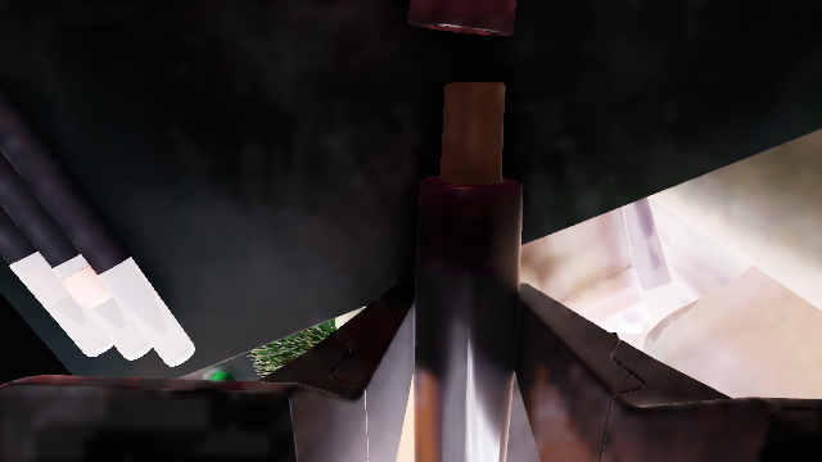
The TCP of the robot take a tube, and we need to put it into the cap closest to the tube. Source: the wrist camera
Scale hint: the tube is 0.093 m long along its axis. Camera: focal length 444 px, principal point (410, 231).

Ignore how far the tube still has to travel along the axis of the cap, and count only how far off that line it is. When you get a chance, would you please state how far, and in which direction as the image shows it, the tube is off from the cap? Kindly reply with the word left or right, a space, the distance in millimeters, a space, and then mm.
right 4 mm

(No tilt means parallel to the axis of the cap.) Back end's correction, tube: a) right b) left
b

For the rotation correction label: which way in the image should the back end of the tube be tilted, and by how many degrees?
Left, 7°

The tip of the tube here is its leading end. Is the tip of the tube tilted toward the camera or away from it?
away
